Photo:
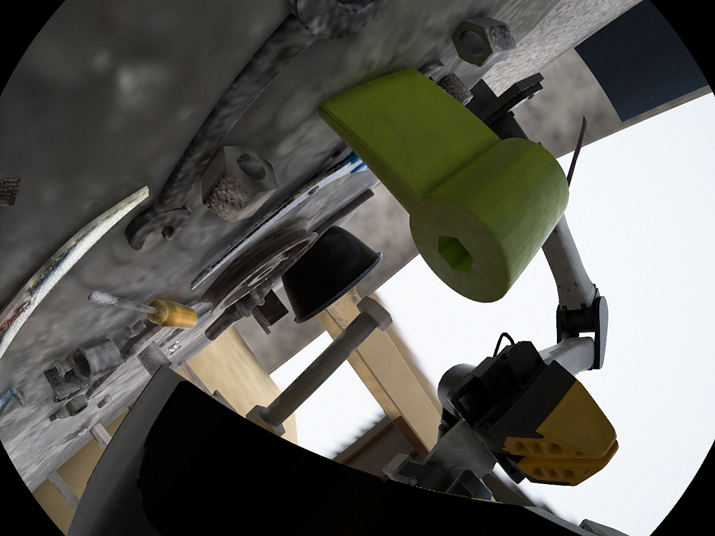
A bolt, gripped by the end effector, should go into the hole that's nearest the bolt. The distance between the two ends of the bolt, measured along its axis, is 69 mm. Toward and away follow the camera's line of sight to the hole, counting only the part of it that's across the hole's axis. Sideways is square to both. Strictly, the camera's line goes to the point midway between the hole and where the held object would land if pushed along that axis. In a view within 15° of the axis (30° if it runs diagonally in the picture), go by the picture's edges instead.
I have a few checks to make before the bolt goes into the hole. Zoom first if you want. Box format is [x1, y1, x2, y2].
[210, 200, 500, 490]
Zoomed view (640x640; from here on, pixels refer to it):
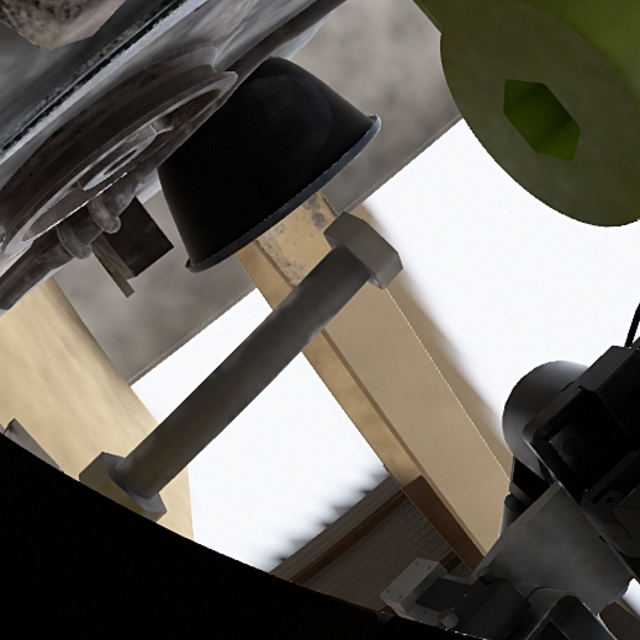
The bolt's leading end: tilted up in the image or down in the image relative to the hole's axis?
Up
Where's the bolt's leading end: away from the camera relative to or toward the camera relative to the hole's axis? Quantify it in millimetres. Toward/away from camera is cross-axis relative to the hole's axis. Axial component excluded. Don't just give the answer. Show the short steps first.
Leading end at (373, 239), hole at (539, 120)
Gap along the axis ≈ 29.1 mm
Pushed straight in, it lands at (519, 110)
Its miss has a component of 8.1 px away from the camera
Scale that way ≈ 3.56 px/mm
Offset = 8.1 / 3.56 = 2.3 mm
Answer: Away, 2.3 mm
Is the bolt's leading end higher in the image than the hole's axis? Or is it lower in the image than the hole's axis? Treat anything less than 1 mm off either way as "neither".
Higher
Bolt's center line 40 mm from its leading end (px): (157, 460)
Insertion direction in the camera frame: [0.76, -0.60, 0.25]
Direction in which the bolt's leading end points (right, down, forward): [0.68, -0.68, 0.27]
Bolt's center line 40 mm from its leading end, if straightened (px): (132, 432)
